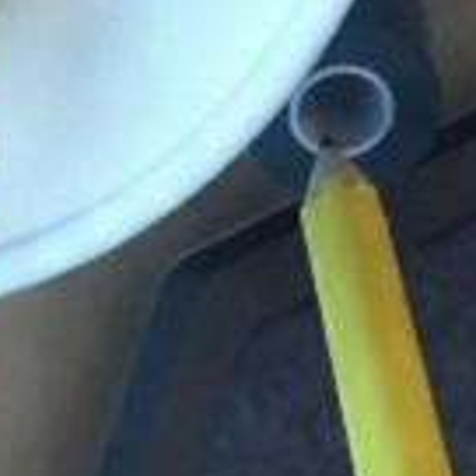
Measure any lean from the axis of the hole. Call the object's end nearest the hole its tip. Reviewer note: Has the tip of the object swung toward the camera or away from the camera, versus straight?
The tip has swung 6.3° away from the camera.
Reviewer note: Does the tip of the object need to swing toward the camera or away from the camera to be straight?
The tip needs to swing 6.3° toward the camera.
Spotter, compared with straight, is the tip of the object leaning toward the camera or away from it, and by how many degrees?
Away from the camera, 6.3°
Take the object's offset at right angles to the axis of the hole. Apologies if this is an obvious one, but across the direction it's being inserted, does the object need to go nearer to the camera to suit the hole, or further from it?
nearer
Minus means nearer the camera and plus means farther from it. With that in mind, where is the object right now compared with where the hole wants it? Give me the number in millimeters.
+1.9 mm
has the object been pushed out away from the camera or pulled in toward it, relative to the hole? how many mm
pushed out away from the camera, 1.9 mm
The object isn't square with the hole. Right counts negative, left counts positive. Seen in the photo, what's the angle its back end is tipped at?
-3.0°
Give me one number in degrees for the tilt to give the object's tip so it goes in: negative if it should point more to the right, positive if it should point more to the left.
-3.0°
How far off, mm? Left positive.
1.8 mm
